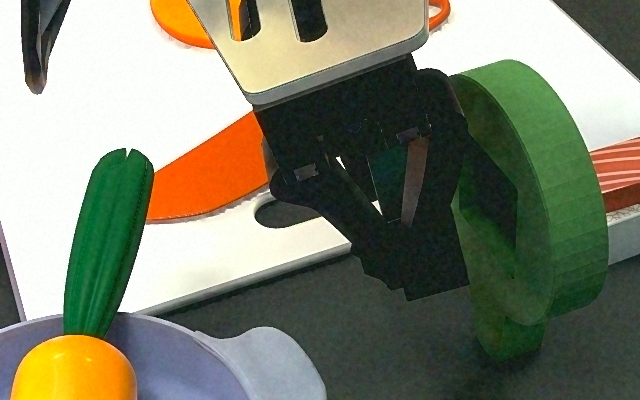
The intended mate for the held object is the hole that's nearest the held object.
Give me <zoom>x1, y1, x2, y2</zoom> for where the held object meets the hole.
<zoom>310, 40, 590, 320</zoom>
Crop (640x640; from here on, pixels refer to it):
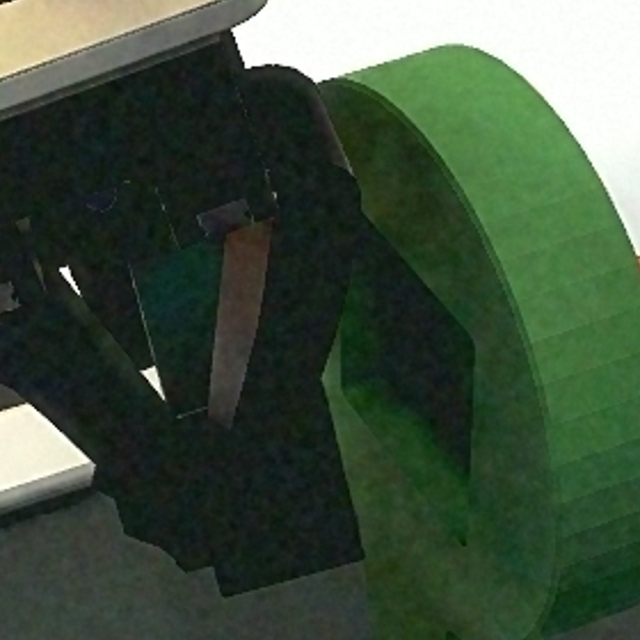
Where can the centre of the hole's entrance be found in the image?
(403, 368)
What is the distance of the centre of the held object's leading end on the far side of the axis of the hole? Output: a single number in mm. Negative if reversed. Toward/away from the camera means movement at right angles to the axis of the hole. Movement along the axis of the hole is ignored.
2.8
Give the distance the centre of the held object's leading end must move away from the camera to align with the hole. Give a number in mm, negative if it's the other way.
-2.8
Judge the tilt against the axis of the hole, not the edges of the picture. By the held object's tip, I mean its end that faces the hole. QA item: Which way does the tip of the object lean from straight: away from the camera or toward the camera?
The tip leans 18° toward the camera.
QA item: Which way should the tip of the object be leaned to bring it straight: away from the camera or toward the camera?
The tip should be leaned 18° away from the camera.
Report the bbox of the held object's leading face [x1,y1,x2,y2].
[265, 204, 368, 564]
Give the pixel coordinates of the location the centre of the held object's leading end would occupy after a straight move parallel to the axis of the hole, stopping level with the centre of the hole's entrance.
(392, 358)
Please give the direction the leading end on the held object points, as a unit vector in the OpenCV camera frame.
[0.96, -0.27, -0.06]
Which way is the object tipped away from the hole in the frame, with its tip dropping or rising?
dropping
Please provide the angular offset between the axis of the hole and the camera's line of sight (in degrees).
68
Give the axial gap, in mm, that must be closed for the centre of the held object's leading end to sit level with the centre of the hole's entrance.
11.6 mm
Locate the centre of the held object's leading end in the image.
(317, 383)
